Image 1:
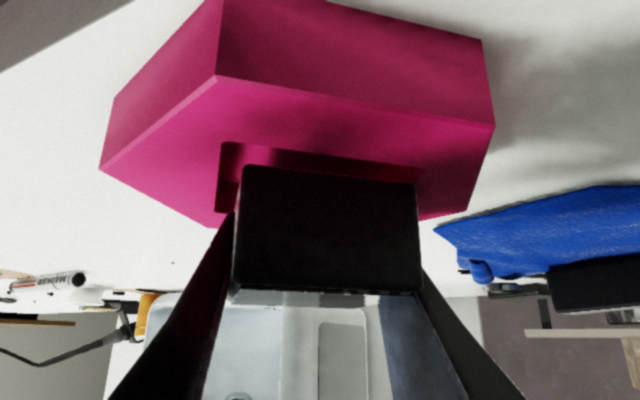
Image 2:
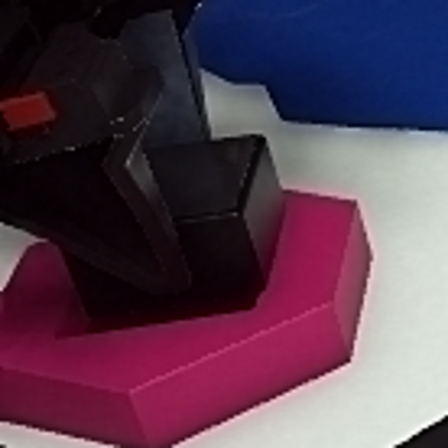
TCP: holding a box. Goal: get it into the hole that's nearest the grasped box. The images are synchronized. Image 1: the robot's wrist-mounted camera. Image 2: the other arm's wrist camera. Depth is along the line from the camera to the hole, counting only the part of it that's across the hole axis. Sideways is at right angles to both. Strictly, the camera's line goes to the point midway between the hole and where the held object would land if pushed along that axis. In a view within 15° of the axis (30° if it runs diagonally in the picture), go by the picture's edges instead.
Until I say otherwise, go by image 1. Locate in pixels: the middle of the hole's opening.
(305, 194)
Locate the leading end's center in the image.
(312, 201)
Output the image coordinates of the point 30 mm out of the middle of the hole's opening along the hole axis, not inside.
(303, 293)
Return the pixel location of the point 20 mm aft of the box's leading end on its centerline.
(311, 263)
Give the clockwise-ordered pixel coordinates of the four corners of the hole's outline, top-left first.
(221, 140), (429, 169), (354, 225), (213, 212)
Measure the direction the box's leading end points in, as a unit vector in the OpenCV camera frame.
[0.01, -0.94, 0.34]
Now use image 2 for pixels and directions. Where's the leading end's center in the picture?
(193, 262)
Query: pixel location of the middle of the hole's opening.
(174, 272)
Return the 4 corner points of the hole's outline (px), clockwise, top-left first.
(101, 238), (283, 213), (254, 309), (52, 340)
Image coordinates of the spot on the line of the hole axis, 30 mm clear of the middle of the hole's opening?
(145, 192)
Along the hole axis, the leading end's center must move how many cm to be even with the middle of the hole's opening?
0.05 cm
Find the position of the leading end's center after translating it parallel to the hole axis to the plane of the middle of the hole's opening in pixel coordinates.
(194, 263)
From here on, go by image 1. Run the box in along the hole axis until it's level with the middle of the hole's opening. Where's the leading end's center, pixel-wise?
(312, 200)
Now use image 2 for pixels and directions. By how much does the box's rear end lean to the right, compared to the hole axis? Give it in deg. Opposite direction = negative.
0.2
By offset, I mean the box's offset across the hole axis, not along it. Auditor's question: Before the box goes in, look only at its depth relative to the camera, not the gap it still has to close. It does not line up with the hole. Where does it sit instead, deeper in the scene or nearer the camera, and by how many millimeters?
Deeper in the scene, 1.7 mm
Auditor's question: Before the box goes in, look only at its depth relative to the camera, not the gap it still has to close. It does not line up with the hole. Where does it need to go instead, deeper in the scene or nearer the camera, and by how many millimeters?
Nearer the camera, 1.7 mm
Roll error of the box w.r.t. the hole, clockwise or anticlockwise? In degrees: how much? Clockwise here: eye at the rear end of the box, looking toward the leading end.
1.2° anticlockwise
